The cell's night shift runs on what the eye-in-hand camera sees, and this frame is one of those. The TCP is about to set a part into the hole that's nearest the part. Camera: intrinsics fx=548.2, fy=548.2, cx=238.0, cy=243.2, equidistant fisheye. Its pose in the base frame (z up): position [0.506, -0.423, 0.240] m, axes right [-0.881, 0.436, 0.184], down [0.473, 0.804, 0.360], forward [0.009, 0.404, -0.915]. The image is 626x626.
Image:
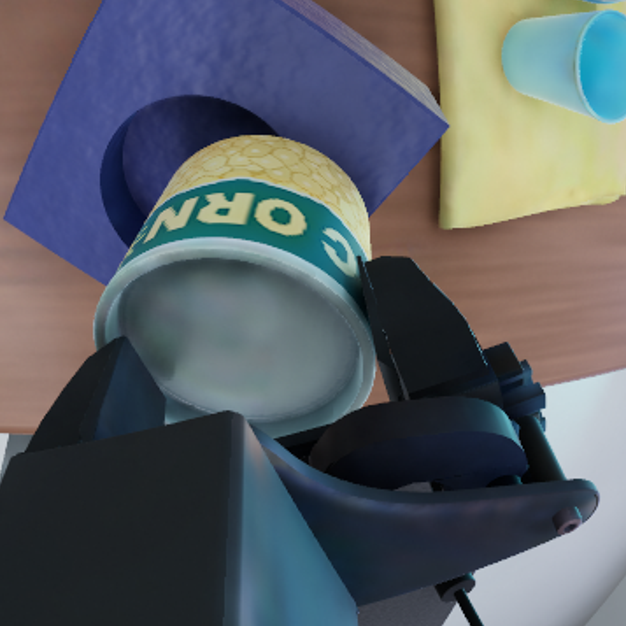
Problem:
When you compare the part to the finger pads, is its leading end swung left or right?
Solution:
right
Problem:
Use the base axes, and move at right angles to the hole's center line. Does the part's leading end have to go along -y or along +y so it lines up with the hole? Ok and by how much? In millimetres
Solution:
16.1 mm -y
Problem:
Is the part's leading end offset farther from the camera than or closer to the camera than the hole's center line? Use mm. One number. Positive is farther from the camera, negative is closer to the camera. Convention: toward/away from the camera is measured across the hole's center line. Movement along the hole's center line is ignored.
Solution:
0.0
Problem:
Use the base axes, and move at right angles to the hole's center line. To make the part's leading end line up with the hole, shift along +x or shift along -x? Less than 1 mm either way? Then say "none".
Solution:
+x
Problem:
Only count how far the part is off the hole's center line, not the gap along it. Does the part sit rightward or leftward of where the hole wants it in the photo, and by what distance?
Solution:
Rightward, 22.8 mm
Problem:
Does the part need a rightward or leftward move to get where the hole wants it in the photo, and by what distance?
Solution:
Leftward, 22.8 mm
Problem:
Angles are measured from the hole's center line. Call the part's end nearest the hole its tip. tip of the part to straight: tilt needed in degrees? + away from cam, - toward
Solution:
+2°
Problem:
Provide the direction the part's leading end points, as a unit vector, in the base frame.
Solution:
[-0.39, -0.03, -0.92]
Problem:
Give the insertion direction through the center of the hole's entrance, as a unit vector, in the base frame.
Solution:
[-0.38, 0.00, -0.92]
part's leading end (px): [263, 232]
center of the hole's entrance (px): [198, 197]
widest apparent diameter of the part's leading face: 209 px
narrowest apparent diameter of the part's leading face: 177 px
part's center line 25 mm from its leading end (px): [251, 280]
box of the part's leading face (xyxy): [161, 133, 369, 313]
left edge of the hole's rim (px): [101, 161]
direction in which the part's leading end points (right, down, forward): [0.16, -0.54, 0.83]
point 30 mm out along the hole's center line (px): [172, 246]
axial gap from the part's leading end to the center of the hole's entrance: 5.8 mm
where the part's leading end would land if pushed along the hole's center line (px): [265, 223]
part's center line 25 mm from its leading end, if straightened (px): [251, 278]
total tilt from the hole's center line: 2°
